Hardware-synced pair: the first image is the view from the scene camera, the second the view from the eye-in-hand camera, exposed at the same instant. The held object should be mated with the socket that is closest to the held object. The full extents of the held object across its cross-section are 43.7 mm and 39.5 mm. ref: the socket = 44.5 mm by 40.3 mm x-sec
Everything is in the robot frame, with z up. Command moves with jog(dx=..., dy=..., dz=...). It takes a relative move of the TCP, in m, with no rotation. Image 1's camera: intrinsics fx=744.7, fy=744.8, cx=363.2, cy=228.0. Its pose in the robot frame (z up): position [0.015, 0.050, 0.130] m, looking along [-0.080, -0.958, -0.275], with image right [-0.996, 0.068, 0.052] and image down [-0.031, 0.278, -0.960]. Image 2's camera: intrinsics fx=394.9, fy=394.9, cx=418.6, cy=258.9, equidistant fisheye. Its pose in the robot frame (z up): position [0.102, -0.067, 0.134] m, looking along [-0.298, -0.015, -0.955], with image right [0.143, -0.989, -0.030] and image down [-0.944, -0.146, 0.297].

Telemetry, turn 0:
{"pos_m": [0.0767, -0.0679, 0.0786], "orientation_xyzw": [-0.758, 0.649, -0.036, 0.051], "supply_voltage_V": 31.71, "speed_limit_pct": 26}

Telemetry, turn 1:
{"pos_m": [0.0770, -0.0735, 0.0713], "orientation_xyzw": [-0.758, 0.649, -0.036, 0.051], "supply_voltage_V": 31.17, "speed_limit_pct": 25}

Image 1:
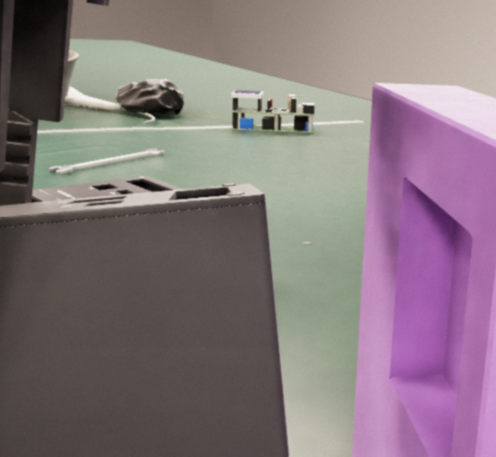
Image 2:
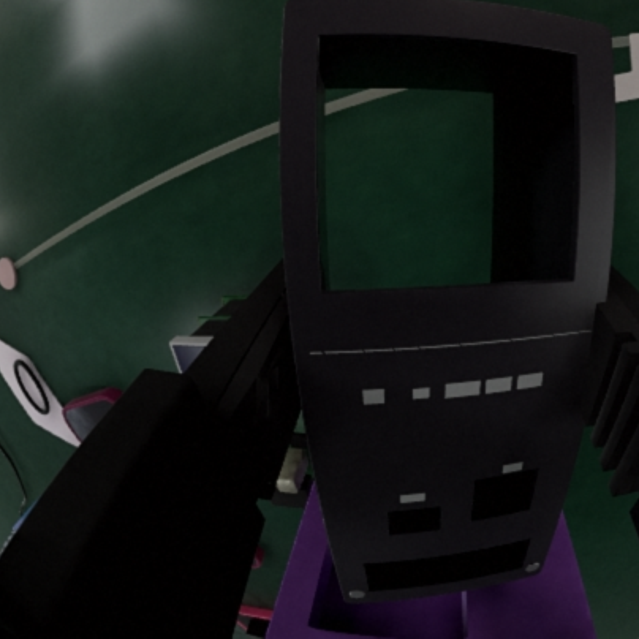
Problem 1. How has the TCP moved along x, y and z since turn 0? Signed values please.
[0.0003, -0.0056, -0.0073]

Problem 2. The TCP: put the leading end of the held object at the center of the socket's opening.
jog(dx=-0.0282, dy=0.0054, dz=-0.0002)

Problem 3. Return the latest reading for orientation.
[-0.758, 0.649, -0.036, 0.051]
